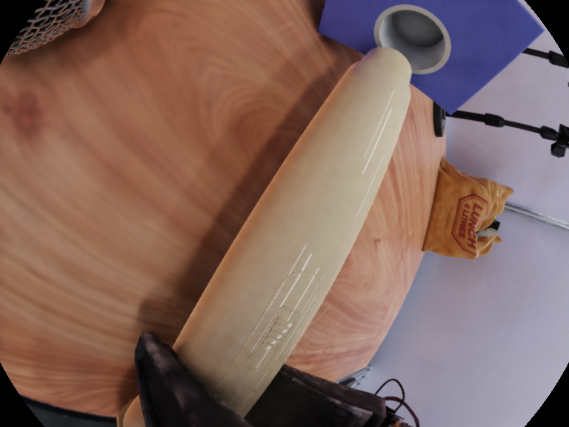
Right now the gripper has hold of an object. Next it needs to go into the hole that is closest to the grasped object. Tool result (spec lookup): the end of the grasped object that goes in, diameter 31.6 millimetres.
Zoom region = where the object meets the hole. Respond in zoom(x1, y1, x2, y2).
zoom(200, 0, 530, 330)
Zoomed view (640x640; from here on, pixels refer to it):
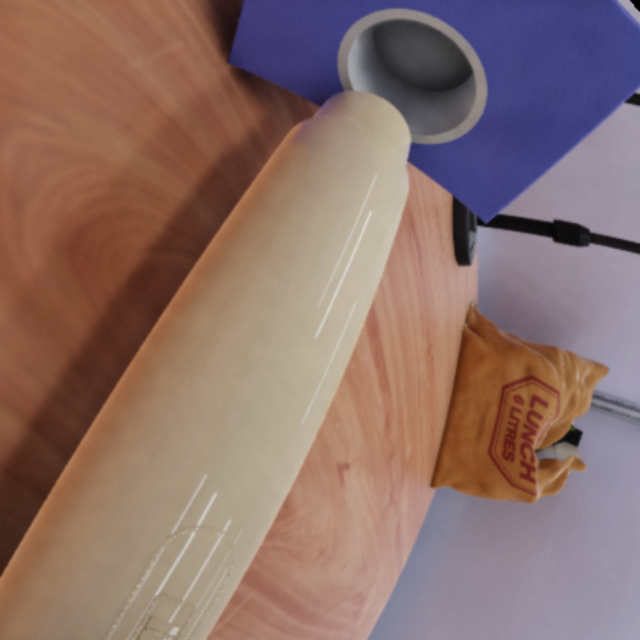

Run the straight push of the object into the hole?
No. Tilt the object's back end 3° towards the camera, pivoting on its leading end. Shift the object 5.0 mm right and 19.0 mm towards the camera. Then push it straight in.

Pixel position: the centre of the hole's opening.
[411, 79]

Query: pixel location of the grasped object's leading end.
[365, 129]

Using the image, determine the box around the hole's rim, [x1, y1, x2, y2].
[348, 19, 476, 135]

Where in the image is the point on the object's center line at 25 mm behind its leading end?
[339, 181]

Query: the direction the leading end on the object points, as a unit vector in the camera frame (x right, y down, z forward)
[0.50, -0.85, 0.17]

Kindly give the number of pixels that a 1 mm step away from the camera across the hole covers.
3.4

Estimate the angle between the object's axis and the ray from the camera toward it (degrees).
34

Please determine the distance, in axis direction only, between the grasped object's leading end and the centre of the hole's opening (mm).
3.5

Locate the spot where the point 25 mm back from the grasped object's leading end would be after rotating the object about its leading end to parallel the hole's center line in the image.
[340, 177]

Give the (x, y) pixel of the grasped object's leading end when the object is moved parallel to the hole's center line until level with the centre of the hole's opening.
[368, 124]

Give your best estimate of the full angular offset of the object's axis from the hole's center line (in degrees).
3

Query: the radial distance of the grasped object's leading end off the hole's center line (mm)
19.7
